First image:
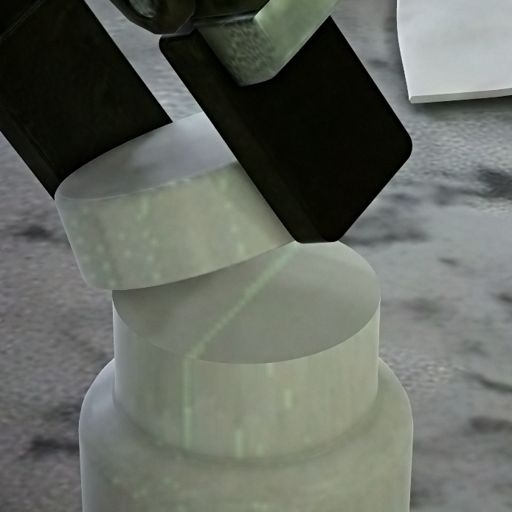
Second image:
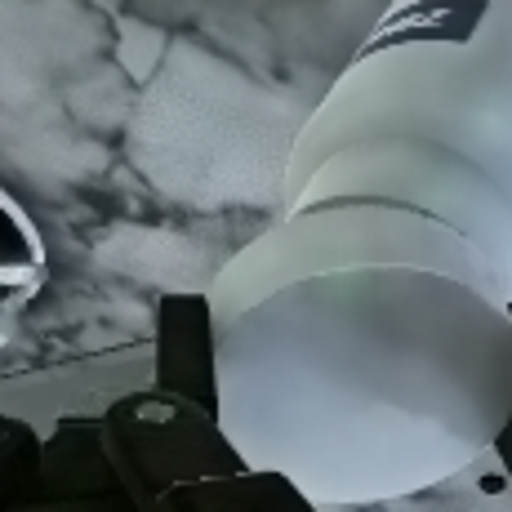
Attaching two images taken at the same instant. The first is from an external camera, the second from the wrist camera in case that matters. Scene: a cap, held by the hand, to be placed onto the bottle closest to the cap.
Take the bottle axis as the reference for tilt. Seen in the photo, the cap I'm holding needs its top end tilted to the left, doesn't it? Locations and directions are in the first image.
No
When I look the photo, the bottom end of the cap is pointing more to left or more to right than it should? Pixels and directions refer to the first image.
right
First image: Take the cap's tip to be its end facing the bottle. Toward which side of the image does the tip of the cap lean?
Right
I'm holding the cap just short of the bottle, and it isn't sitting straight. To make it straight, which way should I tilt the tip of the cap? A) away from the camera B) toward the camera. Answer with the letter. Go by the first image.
A
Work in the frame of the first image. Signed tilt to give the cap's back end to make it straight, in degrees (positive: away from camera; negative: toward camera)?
-17°
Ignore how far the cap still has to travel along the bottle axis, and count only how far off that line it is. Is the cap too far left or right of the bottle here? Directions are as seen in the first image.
left
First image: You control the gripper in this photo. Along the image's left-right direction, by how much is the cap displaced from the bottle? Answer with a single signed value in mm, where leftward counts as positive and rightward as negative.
+1.8 mm
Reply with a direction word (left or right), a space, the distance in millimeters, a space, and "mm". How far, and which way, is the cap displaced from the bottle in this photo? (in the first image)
left 1.8 mm
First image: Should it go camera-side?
No.
